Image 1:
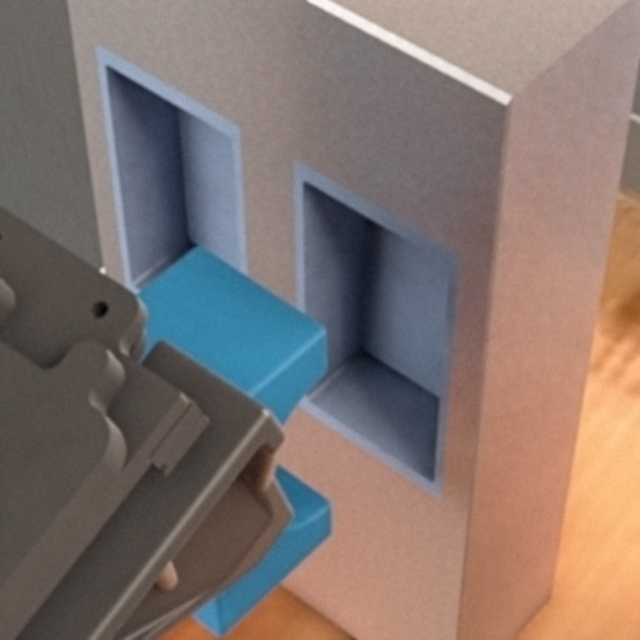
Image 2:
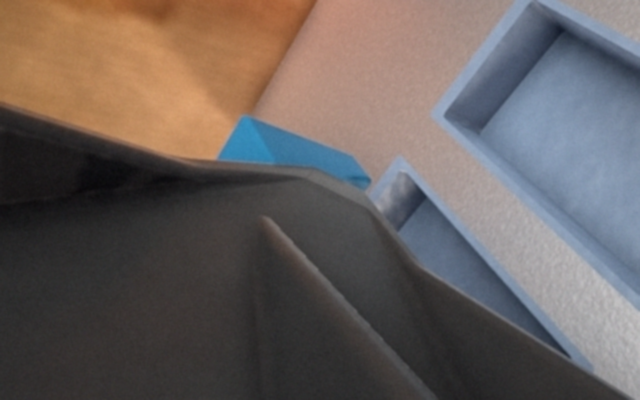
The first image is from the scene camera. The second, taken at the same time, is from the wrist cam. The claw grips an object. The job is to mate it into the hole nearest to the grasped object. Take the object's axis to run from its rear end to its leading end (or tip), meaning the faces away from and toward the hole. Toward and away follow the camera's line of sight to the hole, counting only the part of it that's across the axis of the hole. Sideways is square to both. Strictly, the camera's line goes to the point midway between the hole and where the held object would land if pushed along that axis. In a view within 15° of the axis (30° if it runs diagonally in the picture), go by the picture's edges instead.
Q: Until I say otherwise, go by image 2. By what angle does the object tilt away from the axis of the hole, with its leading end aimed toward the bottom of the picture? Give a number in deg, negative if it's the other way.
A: +2

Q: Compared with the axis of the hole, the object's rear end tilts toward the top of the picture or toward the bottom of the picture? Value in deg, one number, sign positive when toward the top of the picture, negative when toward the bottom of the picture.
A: +2

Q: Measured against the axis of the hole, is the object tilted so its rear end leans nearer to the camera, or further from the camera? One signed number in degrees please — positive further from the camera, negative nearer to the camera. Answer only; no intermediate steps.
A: 0

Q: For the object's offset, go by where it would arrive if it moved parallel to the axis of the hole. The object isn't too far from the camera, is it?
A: No, it isn't.

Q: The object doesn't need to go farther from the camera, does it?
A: Yes, it does.

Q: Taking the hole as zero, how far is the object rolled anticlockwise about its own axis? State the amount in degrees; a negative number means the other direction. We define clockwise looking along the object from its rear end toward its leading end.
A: 0

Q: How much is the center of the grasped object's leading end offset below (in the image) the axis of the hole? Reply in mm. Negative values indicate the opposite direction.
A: +0.5

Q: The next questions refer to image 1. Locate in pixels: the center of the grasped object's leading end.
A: (269, 395)

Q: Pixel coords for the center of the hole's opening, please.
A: (371, 338)

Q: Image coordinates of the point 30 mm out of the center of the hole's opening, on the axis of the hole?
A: (265, 433)

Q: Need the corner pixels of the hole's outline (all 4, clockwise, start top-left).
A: (302, 178), (449, 264), (434, 484), (306, 399)

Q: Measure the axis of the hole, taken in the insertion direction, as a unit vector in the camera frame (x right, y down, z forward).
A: [0.65, -0.56, 0.51]

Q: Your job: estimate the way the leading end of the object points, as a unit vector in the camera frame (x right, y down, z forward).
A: [0.67, -0.57, 0.48]

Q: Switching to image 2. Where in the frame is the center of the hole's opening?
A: (429, 295)

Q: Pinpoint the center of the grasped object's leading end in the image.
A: (376, 294)

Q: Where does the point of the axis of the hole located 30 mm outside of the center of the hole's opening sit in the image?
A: (343, 289)

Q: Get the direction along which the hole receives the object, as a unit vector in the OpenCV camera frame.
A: [0.73, 0.17, 0.66]

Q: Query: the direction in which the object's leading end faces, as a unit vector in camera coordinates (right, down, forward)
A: [0.73, 0.20, 0.66]

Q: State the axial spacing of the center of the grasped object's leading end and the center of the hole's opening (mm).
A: 25.2

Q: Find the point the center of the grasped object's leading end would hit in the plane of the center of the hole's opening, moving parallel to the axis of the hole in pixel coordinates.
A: (446, 299)

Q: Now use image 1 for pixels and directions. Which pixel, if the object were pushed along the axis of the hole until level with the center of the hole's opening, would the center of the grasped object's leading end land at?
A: (358, 317)
